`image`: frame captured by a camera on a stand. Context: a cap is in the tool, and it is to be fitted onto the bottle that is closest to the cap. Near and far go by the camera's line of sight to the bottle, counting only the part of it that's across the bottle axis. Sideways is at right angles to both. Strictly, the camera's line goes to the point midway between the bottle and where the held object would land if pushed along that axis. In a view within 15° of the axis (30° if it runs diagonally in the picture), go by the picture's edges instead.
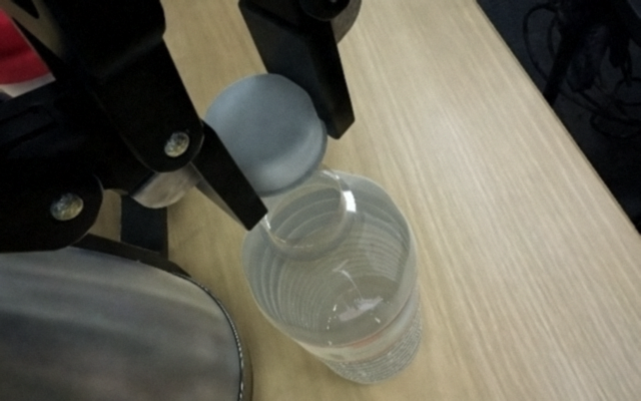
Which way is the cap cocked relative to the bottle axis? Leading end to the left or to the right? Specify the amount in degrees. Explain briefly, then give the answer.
Leading end at [270, 145]
10 mm back along its center line: [258, 123]
If it were straight, that would be at [258, 123]
The difference has a component of 0.1 px to the left
At about 4.28 px/mm, that's 0.1 / 4.28 = 0.0 mm
Its rear end leans asin(0.0 / 10) = 0° that way
So: 0°
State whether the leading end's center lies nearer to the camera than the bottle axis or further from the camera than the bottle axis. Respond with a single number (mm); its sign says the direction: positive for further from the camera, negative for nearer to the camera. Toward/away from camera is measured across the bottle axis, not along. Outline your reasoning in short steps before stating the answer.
Leading end at [270, 145], bottle at [303, 207]
Gap along the axis ≈ 28.2 mm
Pushed straight on, it lands at [297, 195]
Its miss has a component of 13.5 px further from the camera
Scale that way ≈ 2.92 px/mm
Offset = 13.5 / 2.92 = 4.6 mm
So: 4.6
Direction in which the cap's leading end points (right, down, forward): [0.20, 0.44, 0.88]
